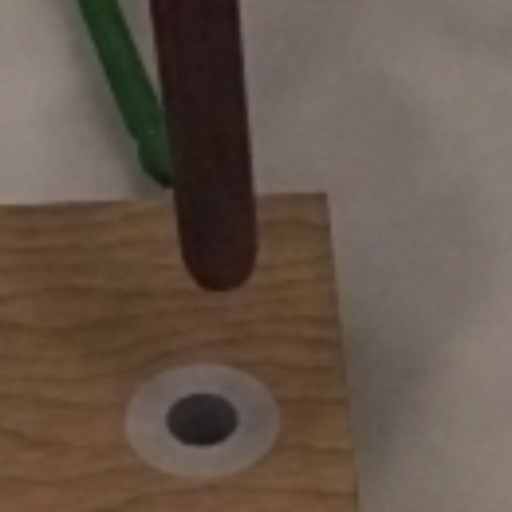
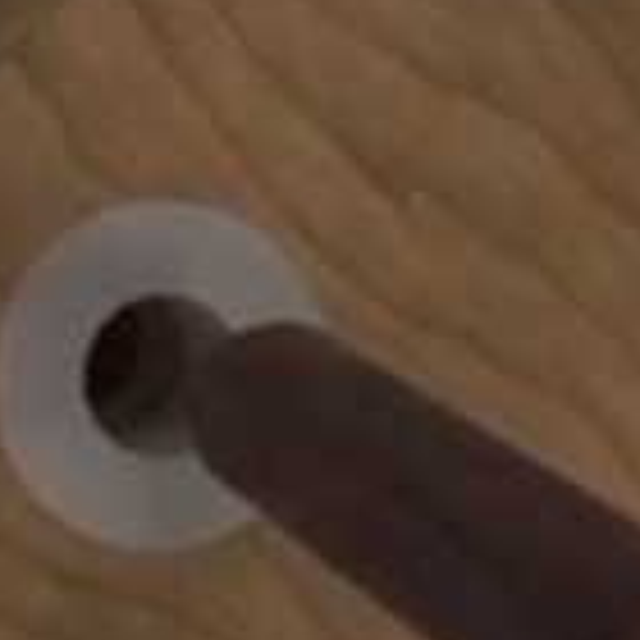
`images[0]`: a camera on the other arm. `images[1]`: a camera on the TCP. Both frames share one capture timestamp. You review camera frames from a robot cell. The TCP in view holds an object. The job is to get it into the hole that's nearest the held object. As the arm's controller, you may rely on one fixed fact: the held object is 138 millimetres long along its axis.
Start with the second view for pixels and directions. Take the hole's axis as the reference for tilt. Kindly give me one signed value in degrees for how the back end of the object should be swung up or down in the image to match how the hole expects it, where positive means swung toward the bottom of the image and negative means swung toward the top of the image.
-6°

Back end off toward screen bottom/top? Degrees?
Toward screen bottom, 6°

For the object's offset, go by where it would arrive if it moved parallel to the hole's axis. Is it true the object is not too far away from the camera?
Yes

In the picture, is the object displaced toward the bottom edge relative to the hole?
No

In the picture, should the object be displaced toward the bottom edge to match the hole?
Yes
